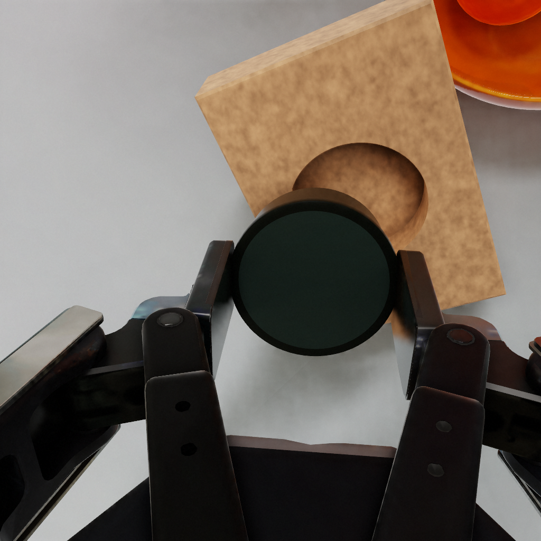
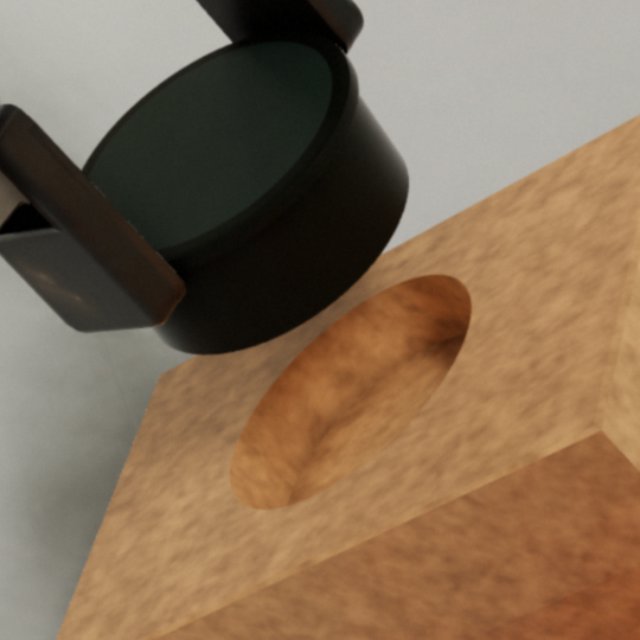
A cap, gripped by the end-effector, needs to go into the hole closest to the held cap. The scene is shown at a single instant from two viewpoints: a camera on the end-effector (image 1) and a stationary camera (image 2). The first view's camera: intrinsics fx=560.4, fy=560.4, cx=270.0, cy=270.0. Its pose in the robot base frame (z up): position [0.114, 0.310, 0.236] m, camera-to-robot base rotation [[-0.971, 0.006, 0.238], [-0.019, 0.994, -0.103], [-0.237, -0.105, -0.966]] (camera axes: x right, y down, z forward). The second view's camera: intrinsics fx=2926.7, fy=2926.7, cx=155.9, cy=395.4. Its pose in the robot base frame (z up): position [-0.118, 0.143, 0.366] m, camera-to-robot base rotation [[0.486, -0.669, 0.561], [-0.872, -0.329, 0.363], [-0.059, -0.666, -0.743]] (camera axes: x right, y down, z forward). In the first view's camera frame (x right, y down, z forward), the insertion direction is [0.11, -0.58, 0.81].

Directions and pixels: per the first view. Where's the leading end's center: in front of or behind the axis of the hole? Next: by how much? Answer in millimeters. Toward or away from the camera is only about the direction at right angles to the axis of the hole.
Behind, 7.0 mm

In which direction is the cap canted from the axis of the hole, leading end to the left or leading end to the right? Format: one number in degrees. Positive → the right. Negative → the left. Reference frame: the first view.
-1

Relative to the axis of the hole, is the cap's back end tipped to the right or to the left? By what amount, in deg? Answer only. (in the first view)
Right, 1 degree

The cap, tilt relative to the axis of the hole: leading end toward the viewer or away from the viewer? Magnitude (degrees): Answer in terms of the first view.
Away, 13 degrees

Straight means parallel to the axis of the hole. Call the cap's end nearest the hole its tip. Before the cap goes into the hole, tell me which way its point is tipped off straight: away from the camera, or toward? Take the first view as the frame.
Away

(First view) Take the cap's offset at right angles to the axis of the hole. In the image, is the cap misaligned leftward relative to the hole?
Yes

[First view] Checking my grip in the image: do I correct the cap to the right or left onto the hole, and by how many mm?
Right, 13.1 mm
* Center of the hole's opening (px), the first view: [357, 207]
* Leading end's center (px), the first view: [314, 257]
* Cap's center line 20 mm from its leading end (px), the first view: [313, 283]
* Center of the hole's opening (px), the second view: [348, 390]
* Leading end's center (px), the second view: [276, 242]
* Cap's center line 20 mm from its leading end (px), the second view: [204, 145]
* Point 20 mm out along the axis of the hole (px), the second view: [257, 295]
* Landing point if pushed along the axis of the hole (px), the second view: [359, 329]
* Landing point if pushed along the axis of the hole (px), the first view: [317, 225]

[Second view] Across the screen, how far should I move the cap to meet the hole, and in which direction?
7.2 mm to the left

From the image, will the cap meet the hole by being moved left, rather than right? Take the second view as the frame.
Yes
